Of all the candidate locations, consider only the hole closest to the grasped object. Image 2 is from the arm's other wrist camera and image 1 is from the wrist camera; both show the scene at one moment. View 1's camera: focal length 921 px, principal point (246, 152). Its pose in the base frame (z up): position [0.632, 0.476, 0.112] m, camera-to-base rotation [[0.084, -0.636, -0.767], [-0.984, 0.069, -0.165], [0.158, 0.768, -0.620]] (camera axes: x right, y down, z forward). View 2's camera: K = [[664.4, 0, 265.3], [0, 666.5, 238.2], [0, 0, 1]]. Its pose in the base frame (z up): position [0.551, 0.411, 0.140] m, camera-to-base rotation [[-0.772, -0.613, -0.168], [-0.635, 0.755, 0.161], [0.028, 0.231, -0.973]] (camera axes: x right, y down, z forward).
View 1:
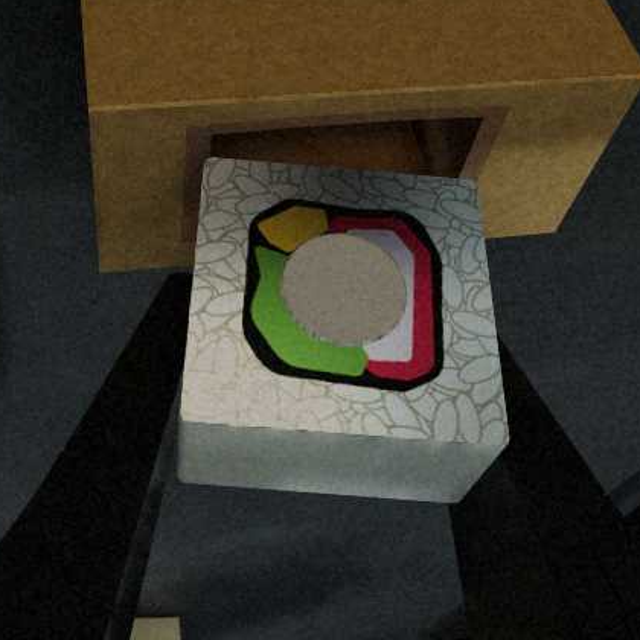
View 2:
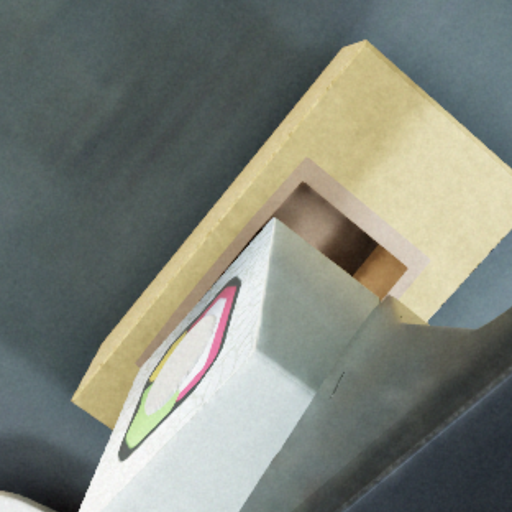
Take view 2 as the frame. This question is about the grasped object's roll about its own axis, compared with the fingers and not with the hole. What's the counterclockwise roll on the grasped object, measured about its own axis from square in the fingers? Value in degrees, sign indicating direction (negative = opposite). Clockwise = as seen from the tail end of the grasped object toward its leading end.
0

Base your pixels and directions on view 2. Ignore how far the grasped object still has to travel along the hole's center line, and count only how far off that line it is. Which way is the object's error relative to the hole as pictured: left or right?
Left

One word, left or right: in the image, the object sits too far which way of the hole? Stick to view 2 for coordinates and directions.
left

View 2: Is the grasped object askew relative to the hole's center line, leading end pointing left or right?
right

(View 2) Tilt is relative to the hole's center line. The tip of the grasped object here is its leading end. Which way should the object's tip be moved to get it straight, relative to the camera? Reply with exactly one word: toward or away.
away
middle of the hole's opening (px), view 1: (337, 177)
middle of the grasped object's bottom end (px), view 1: (330, 211)
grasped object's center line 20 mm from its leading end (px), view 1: (331, 335)
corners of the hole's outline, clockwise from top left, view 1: (211, 132), (485, 114), (442, 214), (203, 235)
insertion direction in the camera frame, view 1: [-0.16, -0.77, 0.62]
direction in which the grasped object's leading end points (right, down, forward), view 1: [0.05, -0.79, 0.61]
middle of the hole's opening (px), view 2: (281, 312)
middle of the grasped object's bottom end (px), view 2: (254, 334)
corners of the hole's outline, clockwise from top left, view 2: (300, 178), (410, 269), (263, 434), (154, 355)
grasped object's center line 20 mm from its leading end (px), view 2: (241, 411)
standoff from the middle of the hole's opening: 8.5 mm
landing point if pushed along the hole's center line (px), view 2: (253, 316)
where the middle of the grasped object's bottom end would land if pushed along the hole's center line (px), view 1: (318, 165)

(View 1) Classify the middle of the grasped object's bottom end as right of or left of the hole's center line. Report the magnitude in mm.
left, 2.4 mm

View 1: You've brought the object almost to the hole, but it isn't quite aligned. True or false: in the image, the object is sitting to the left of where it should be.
True
